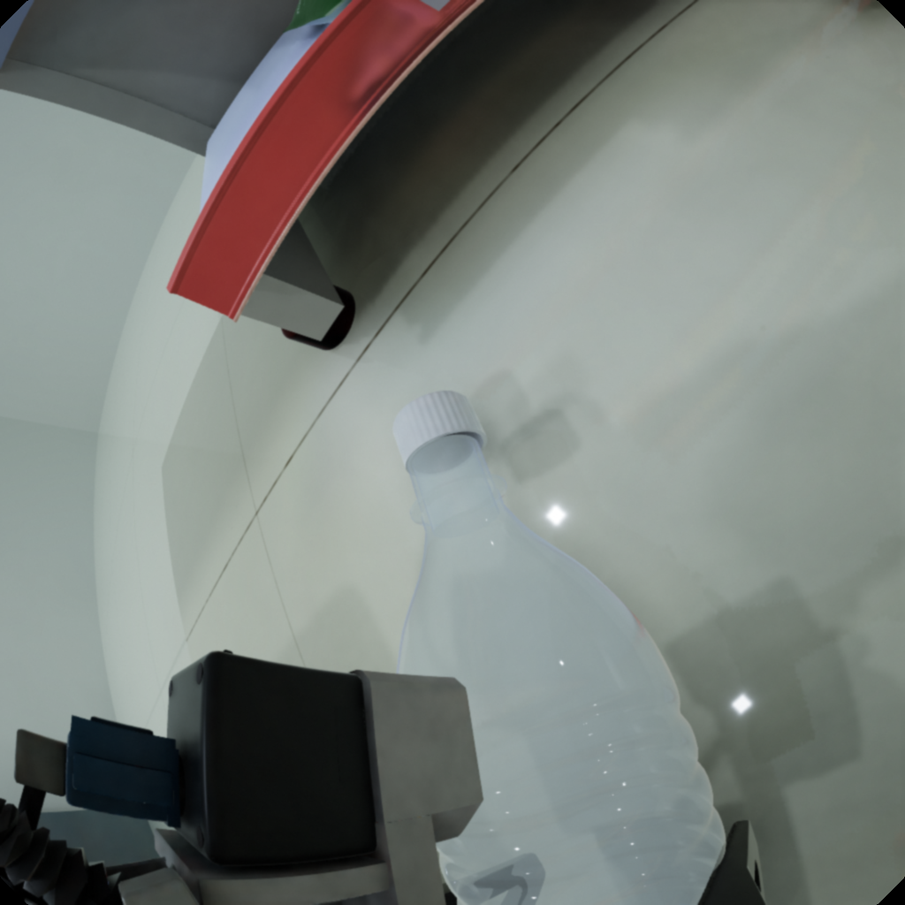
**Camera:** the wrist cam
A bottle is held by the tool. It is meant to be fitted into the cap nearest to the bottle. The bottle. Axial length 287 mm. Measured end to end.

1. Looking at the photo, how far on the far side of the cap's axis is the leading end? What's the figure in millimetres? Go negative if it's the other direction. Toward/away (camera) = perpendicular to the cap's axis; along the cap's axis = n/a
-3.6
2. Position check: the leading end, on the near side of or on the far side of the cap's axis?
Near side
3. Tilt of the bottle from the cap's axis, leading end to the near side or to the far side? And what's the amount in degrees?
3° to the far side
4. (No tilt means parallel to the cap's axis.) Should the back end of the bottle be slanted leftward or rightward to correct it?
It should be slanted rightward.
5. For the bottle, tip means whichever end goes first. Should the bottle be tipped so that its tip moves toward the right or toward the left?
Its tip should move toward the left.
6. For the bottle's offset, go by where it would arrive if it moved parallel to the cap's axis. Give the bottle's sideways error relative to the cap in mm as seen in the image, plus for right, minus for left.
-1.4 mm
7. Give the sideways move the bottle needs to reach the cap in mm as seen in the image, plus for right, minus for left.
+1.4 mm
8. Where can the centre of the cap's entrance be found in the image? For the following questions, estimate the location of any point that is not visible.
(446, 454)
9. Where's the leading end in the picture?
(443, 456)
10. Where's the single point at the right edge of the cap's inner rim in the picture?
(483, 439)
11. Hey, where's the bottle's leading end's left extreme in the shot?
(408, 469)
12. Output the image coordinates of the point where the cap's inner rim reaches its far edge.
(452, 469)
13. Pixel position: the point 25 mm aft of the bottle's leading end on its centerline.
(466, 523)
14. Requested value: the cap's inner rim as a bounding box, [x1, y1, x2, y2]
[409, 431, 483, 475]
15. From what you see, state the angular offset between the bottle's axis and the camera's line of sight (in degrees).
62
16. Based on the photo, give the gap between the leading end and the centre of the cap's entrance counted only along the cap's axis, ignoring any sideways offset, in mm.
1.9
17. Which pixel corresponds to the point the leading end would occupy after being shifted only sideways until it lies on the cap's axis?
(448, 459)
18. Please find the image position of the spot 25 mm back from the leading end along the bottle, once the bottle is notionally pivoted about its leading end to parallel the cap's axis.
(470, 523)
